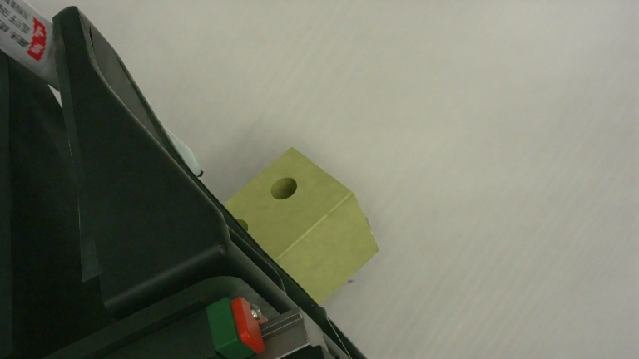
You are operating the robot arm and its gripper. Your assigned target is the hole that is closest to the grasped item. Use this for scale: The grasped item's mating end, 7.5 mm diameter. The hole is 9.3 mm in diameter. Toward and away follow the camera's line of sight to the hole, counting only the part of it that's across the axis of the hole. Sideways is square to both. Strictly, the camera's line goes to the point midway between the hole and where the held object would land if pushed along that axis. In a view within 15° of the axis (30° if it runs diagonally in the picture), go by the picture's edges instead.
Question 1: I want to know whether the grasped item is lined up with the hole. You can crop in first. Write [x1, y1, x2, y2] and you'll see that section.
[180, 140, 310, 270]
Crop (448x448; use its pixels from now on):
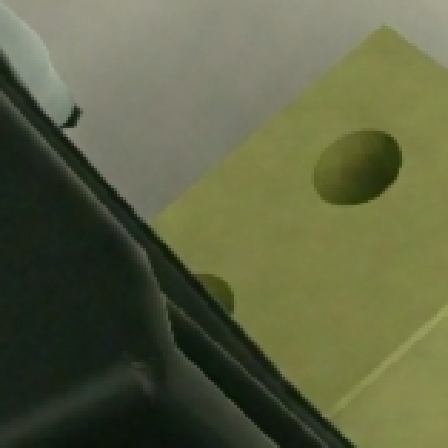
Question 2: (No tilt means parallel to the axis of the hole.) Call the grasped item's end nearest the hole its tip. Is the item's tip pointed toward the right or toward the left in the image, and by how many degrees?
Toward the right, 10°
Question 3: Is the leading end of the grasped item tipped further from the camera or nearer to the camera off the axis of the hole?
further
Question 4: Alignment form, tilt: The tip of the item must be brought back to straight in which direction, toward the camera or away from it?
The tip must be brought back 14° toward the camera.
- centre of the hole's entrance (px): [188, 313]
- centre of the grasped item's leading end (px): [71, 122]
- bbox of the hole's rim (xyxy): [143, 273, 234, 354]
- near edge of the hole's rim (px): [209, 343]
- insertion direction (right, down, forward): [0.29, 0.61, 0.74]
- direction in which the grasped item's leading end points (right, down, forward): [0.30, 0.35, 0.89]
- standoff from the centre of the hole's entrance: 29.2 mm
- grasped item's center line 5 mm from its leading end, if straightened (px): [47, 86]
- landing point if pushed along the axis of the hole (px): [195, 309]
